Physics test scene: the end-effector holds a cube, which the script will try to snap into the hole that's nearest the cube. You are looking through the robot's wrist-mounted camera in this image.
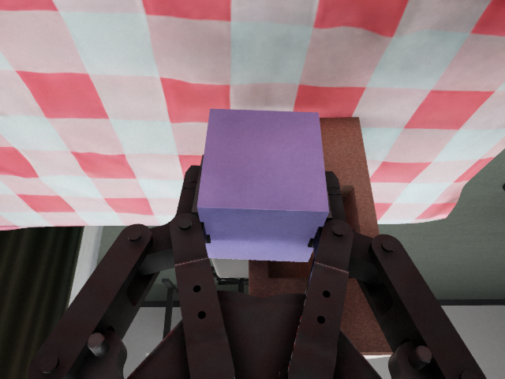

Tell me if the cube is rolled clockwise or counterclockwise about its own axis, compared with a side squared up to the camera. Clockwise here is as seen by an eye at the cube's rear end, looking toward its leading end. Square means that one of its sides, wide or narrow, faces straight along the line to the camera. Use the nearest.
Counterclockwise
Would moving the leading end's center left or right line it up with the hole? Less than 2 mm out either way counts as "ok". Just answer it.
Right
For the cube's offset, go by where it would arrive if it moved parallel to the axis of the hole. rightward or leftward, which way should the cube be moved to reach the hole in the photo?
rightward
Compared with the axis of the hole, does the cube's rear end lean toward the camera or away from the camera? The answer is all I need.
Away
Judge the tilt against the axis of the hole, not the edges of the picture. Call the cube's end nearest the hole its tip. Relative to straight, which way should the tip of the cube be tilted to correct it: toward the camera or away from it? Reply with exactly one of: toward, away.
away
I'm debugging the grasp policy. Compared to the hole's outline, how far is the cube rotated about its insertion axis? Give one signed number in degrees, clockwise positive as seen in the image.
2°
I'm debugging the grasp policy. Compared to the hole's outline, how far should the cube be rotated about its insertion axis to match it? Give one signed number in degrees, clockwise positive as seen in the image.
-2°
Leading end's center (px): [258, 214]
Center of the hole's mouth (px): [313, 229]
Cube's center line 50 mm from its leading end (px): [263, 156]
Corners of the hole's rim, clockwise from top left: [265, 185], [353, 185], [367, 278], [268, 278]
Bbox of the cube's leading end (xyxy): [207, 172, 308, 262]
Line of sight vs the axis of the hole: 23°
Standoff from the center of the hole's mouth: 14.6 mm
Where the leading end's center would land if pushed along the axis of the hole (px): [257, 224]
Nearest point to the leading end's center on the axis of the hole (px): [318, 219]
